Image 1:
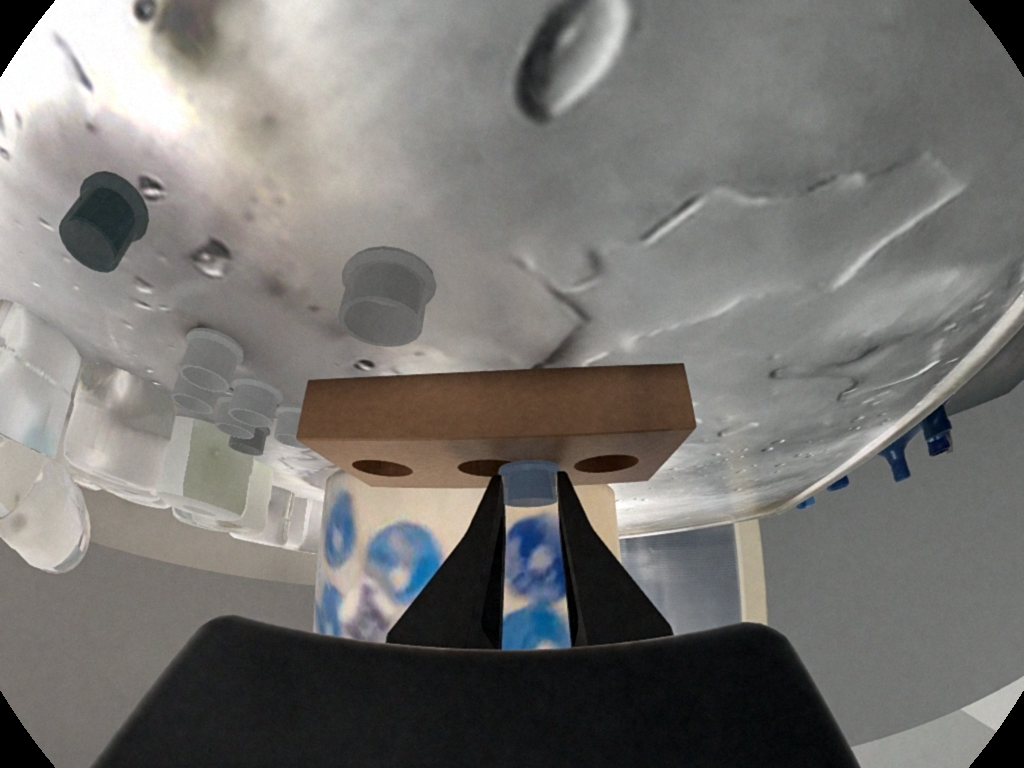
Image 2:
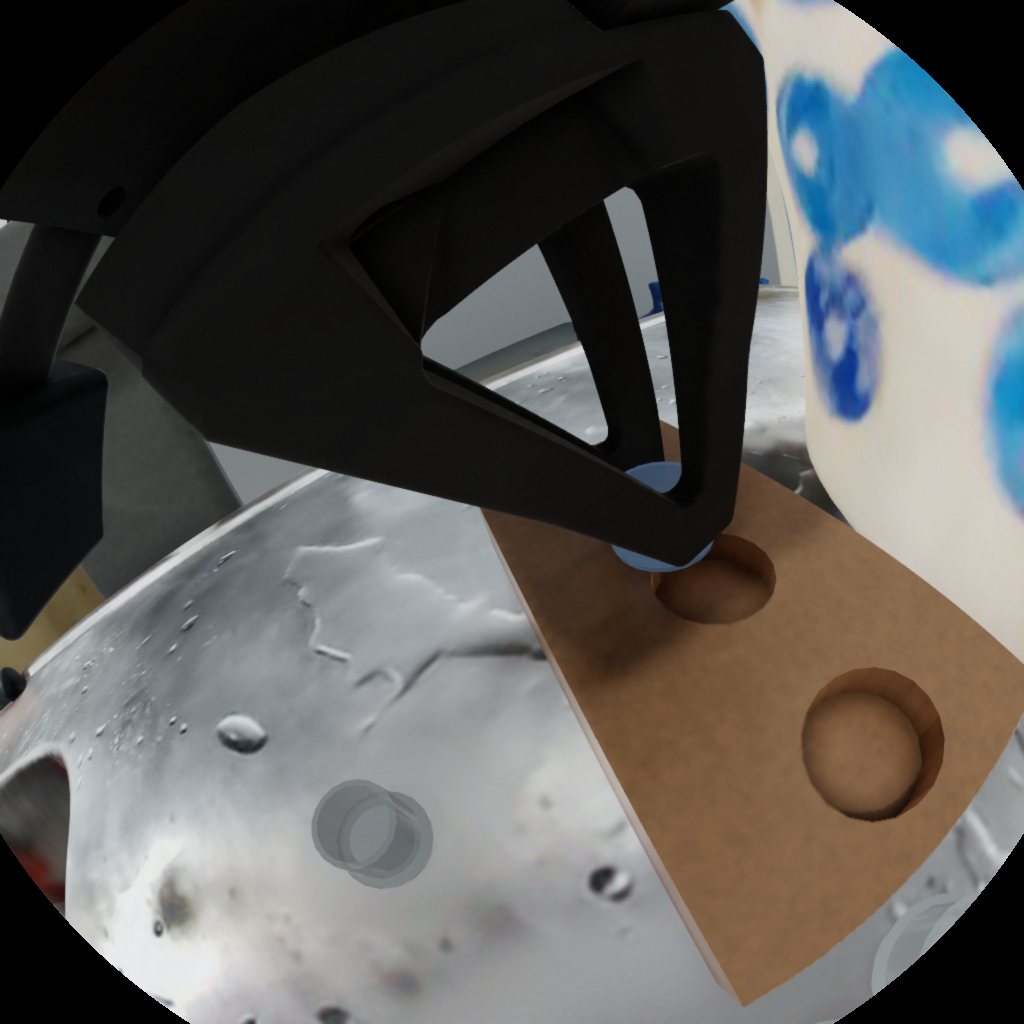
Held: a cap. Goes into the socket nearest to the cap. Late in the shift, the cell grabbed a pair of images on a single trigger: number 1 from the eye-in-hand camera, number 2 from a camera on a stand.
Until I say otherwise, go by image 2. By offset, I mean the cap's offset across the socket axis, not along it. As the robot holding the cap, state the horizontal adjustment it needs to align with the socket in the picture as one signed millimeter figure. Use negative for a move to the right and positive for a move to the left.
-10.4 mm

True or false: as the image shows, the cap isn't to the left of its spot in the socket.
False

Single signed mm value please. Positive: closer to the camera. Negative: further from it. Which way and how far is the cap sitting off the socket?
-10.7

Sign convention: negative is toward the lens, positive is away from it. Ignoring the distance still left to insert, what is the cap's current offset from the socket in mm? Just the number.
10.7
